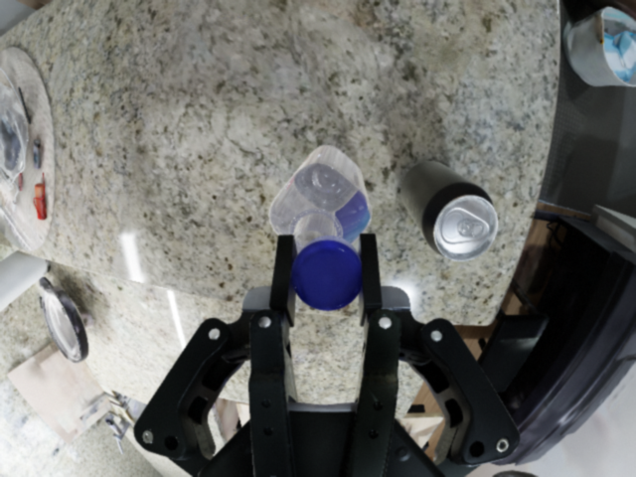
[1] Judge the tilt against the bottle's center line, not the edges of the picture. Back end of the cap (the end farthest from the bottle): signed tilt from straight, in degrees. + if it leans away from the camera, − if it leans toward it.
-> -19°
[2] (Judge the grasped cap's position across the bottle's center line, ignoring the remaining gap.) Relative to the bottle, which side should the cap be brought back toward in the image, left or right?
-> Left
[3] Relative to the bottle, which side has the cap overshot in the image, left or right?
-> Right
